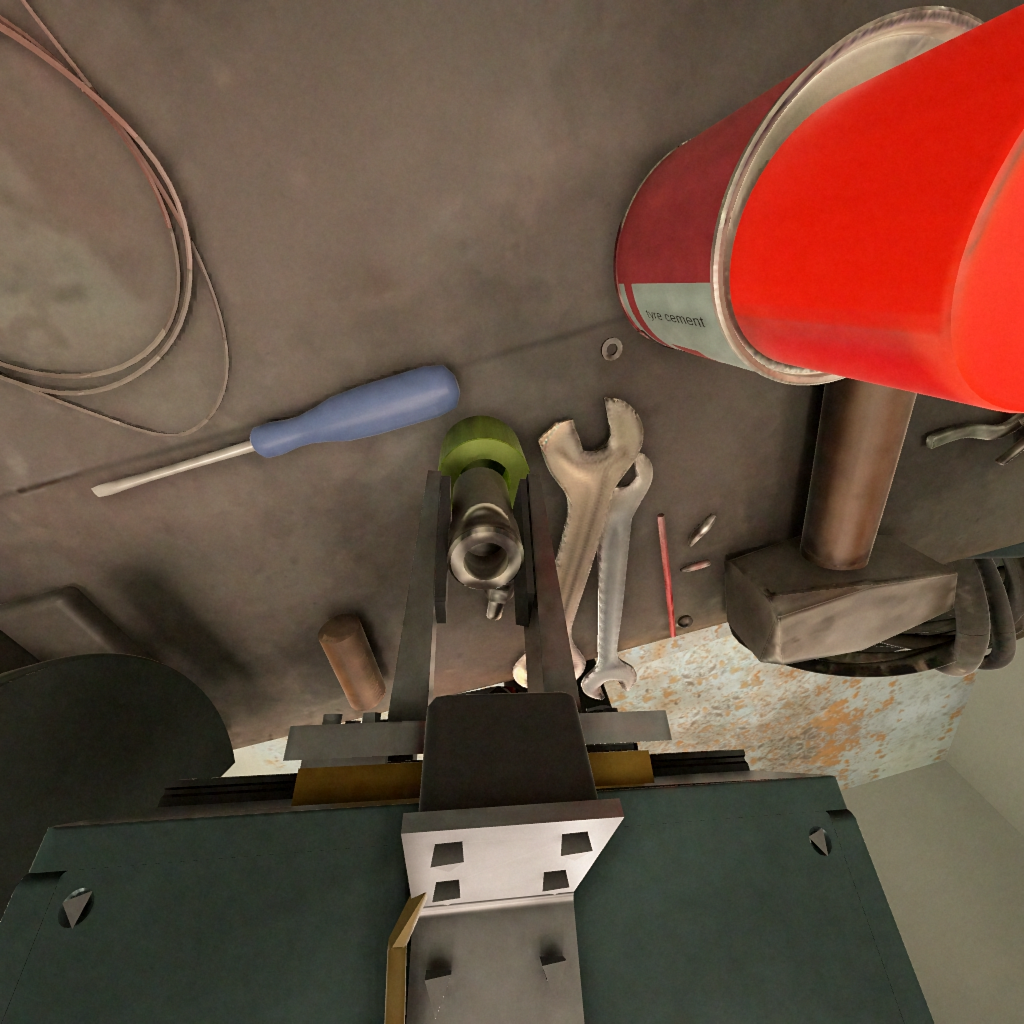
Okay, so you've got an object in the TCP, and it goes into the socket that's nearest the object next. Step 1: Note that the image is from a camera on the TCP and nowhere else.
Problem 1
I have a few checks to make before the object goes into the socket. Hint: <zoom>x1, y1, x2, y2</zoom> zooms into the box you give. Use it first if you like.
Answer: <zoom>370, 410, 570, 610</zoom>
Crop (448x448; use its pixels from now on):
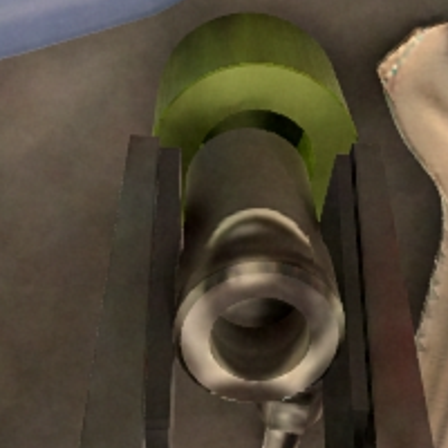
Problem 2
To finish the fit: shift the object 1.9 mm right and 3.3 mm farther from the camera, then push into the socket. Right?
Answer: Yes. It's already straight, so go ahead.
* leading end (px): (247, 184)
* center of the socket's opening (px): (256, 164)
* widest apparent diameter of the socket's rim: 118 px
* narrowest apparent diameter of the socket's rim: 106 px
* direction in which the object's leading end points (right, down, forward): [-0.11, -0.48, 0.87]
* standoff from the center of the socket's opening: 14.5 mm
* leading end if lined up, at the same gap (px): (260, 201)
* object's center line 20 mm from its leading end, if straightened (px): (253, 244)
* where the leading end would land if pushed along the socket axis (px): (244, 148)
